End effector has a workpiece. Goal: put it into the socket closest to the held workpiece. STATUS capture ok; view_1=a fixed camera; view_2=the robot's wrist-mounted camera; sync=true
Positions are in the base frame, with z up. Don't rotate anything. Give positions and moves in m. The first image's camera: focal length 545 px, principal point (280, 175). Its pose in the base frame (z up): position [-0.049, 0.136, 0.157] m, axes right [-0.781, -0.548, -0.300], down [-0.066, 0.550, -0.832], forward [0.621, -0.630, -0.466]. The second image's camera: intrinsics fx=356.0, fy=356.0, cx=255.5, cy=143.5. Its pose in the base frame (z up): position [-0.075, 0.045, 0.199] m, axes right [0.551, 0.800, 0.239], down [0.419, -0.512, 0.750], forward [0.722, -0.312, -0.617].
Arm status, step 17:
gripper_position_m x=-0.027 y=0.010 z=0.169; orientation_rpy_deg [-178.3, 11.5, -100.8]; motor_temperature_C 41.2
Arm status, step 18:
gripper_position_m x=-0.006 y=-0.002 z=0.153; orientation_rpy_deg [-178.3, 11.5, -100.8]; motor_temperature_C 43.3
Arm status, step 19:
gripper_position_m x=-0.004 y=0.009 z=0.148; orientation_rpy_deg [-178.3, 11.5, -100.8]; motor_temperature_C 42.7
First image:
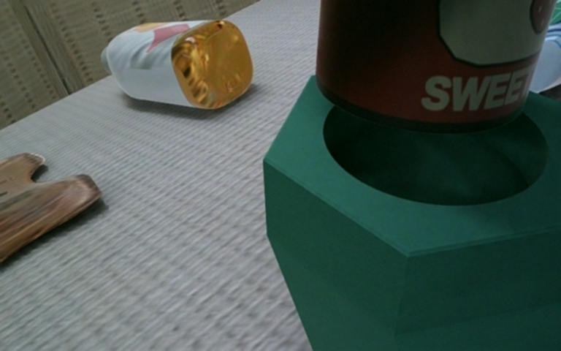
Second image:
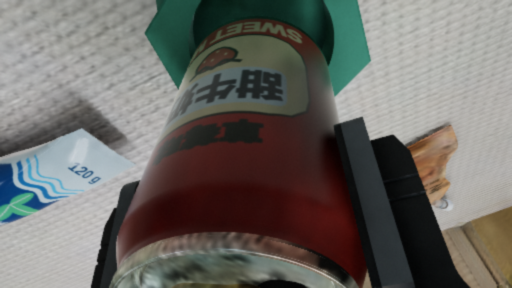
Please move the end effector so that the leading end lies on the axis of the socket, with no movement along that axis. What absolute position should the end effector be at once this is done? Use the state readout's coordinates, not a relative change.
x=-0.012 y=0.017 z=0.146

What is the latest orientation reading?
[-178.3, 11.5, -100.8]

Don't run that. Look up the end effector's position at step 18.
x=-0.006 y=-0.002 z=0.153
